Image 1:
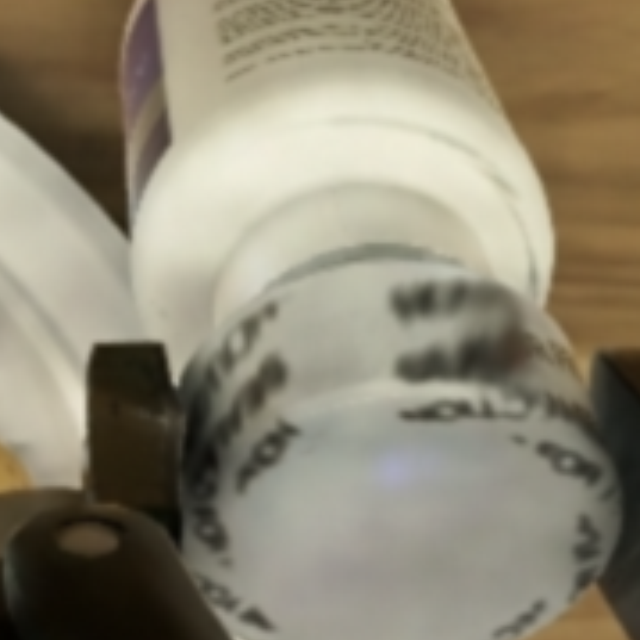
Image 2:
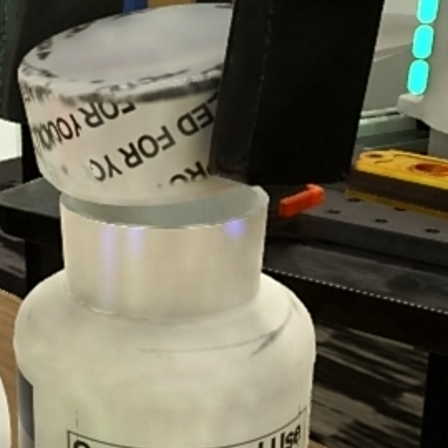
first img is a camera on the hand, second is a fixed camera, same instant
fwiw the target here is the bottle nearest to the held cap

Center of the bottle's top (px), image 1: [371, 379]
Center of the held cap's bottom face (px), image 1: [370, 398]
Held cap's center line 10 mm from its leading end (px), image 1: [386, 478]
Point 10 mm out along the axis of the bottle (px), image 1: [387, 439]
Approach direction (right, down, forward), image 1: [0.01, -0.44, 0.90]
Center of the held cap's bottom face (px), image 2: [165, 152]
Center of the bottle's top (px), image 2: [161, 195]
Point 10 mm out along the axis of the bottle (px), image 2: [162, 130]
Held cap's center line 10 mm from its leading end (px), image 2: [157, 90]
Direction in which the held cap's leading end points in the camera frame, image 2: [0.20, 0.89, 0.42]
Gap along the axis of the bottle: 6 mm
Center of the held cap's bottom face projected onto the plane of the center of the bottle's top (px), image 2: [165, 191]
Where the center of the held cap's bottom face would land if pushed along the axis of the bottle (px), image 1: [361, 362]
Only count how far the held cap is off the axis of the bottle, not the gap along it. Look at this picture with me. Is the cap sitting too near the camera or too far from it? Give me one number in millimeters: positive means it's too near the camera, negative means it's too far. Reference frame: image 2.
-2 mm
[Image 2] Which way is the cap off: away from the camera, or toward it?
away
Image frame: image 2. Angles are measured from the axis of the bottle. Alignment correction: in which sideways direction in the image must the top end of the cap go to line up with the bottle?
Right
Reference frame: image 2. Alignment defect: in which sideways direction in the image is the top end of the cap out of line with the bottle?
Left
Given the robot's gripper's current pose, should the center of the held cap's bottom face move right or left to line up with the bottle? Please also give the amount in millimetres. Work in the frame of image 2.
0 mm
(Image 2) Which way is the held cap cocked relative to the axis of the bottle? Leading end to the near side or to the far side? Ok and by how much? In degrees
9° to the far side
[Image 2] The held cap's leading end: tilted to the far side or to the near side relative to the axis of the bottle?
Far side
